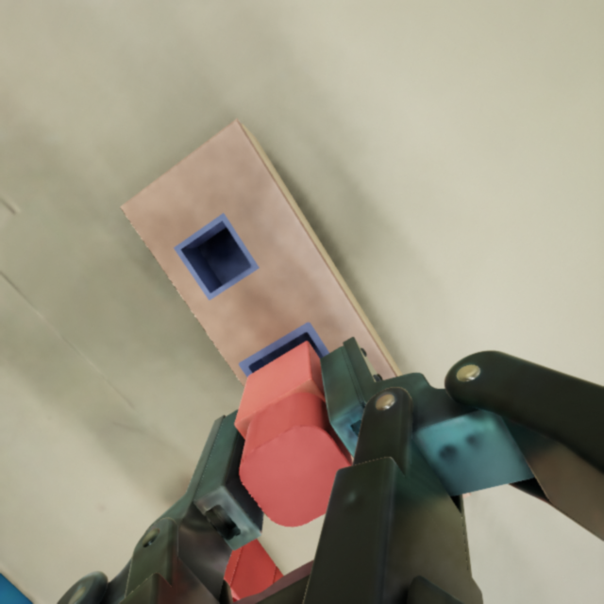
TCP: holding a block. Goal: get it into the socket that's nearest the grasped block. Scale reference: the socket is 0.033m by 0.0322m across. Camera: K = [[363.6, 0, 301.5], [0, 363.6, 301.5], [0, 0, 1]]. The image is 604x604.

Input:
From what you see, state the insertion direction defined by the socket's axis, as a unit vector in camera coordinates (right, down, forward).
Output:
[0.10, -0.20, 0.97]
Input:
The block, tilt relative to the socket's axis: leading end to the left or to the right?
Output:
left
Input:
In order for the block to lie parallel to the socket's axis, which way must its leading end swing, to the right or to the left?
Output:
right
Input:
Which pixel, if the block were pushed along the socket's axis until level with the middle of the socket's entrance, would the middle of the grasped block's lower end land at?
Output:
[297, 382]
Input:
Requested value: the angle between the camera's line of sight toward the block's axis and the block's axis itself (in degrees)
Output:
26°
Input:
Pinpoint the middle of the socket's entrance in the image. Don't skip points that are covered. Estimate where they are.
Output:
[296, 378]
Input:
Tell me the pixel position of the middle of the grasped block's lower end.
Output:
[296, 386]
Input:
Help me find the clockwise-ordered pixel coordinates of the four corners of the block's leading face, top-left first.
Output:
[247, 376], [307, 339], [345, 397], [286, 431]
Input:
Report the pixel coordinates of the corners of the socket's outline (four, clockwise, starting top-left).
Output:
[247, 366], [307, 331], [346, 391], [286, 423]
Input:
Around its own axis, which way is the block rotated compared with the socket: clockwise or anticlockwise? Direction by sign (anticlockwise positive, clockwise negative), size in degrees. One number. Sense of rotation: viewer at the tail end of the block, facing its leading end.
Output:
-1
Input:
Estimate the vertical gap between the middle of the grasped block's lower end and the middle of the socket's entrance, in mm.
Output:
5.0 mm
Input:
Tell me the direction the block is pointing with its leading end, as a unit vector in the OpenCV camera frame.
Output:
[-0.02, -0.22, 0.98]
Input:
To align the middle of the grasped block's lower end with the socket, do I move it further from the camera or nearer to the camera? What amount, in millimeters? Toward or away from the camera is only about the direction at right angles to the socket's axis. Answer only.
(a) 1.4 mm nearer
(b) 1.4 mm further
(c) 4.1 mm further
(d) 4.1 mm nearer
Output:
a
